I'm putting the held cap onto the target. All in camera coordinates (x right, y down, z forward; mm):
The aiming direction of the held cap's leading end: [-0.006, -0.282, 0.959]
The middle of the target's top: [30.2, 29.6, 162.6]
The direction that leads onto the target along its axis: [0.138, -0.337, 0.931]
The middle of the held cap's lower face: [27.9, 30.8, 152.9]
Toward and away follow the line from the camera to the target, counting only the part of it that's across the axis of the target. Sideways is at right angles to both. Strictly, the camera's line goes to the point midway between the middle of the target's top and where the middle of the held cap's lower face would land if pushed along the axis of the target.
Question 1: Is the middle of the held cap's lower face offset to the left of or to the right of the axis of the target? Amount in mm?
Left, 1 mm

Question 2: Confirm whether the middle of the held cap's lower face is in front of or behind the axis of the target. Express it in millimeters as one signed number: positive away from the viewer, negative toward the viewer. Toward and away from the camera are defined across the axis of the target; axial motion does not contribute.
-2

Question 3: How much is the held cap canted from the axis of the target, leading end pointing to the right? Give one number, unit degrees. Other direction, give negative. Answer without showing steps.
-9

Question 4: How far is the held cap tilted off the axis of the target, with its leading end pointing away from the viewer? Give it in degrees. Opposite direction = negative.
3
